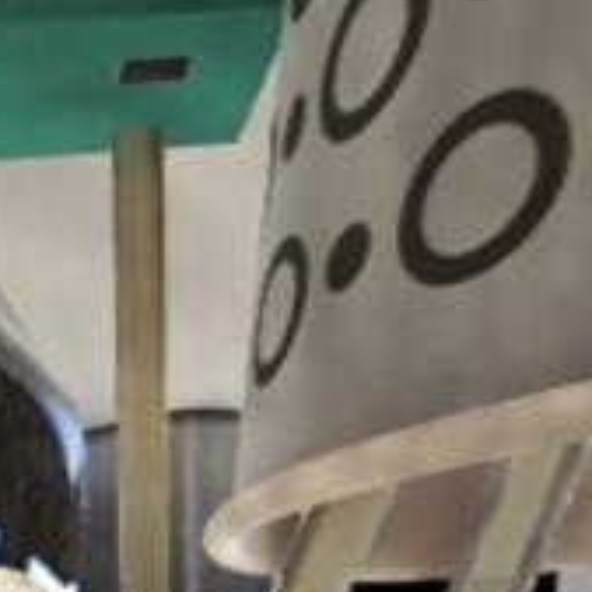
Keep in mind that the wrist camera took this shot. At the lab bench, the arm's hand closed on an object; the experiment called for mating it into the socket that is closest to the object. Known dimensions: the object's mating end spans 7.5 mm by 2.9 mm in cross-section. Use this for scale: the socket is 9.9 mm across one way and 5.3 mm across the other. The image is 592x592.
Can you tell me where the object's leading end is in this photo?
(137, 131)
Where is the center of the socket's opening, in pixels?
(155, 70)
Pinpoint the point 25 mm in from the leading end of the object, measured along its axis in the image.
(141, 323)
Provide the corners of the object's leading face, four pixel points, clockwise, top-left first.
(114, 126), (165, 124), (160, 136), (111, 138)
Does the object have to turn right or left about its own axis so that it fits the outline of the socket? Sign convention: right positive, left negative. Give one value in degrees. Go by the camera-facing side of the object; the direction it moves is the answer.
-2
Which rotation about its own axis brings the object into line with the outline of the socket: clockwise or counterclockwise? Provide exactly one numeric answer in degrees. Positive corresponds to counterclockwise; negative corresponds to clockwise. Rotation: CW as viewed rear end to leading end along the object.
2
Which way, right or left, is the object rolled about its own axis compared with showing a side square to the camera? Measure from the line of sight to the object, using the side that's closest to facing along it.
Right
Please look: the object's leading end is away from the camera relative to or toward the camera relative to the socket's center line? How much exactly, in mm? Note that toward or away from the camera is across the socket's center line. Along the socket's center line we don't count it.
Away, 3.1 mm
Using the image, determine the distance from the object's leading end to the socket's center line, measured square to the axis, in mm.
4.1 mm
